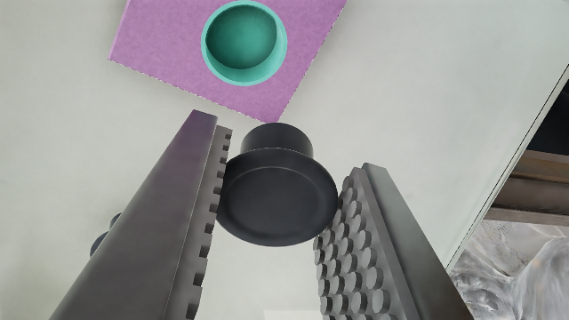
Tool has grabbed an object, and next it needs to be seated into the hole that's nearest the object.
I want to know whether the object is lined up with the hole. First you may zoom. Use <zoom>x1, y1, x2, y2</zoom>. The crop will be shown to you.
<zoom>130, 0, 400, 270</zoom>
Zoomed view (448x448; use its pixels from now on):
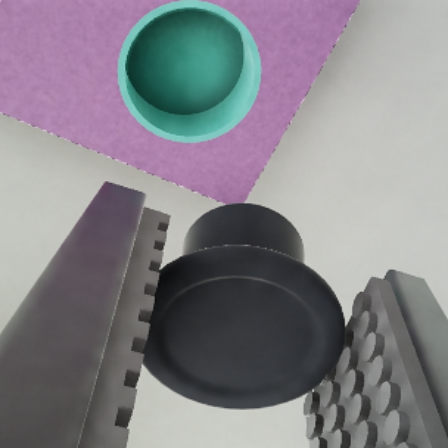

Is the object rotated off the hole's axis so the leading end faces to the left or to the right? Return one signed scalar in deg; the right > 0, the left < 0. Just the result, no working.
13

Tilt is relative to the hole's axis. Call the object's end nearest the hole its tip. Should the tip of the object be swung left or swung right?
It should be swung left.

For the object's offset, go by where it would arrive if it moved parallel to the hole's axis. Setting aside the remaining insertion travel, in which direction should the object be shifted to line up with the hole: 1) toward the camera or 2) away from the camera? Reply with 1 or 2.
1

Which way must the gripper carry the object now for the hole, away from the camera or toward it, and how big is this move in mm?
Toward the camera, 14.8 mm.

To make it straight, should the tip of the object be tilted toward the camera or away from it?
The tip should be tilted 2° away from the camera.
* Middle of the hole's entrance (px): (190, 75)
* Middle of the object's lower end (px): (243, 252)
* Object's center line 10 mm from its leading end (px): (240, 301)
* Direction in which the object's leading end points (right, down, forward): [0.02, -0.62, 0.79]
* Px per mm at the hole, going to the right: 6.3
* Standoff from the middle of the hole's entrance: 31.3 mm
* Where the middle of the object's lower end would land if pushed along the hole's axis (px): (213, 157)
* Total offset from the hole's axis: 14.9 mm
